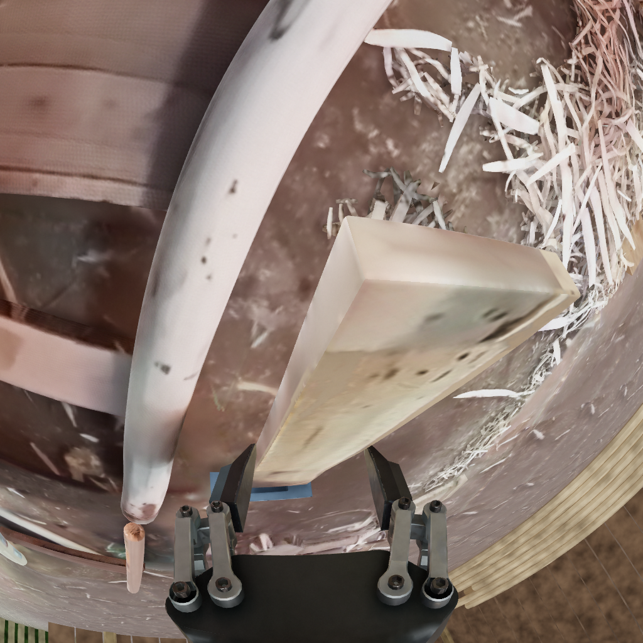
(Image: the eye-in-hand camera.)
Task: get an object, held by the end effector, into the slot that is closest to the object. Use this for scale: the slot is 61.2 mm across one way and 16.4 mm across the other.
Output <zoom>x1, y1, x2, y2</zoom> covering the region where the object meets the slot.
<zoom>200, 390, 350, 540</zoom>
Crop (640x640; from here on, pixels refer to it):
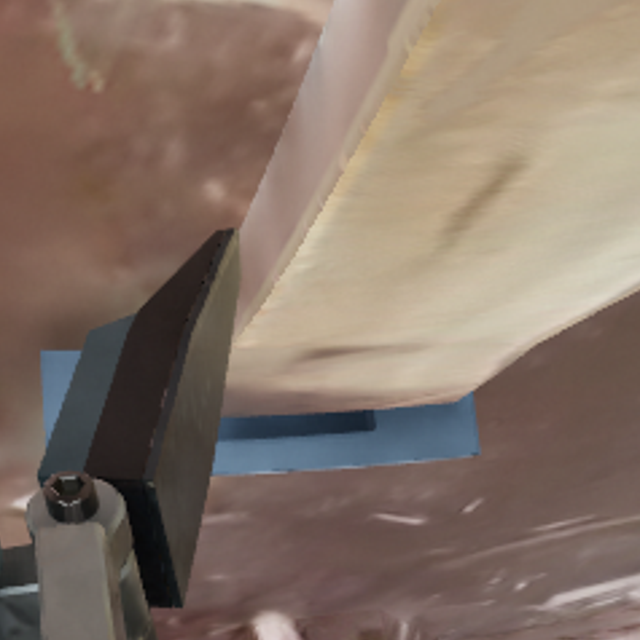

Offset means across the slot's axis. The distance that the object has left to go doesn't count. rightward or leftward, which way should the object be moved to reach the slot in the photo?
leftward

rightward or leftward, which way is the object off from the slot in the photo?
rightward

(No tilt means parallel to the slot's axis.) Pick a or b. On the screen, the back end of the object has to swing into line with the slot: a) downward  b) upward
a

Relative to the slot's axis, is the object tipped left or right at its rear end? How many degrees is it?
right, 1°

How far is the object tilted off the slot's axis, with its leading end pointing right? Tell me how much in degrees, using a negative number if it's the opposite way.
-1

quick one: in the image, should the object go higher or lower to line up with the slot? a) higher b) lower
b

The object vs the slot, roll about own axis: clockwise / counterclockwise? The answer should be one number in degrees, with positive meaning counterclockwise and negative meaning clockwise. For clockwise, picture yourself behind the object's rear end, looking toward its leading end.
0

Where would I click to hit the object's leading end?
(329, 383)

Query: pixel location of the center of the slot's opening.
(245, 406)

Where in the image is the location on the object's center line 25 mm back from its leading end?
(344, 370)

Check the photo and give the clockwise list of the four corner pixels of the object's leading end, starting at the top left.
(200, 359), (450, 345), (457, 403), (204, 419)

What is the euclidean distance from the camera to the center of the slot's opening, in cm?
35.3 cm

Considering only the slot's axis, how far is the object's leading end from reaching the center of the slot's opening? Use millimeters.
Hard to tell from nearly end-on: probably 0 to 25 mm. A side view would settle it.

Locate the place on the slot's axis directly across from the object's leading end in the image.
(248, 403)

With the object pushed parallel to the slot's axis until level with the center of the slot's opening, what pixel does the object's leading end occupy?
(324, 387)
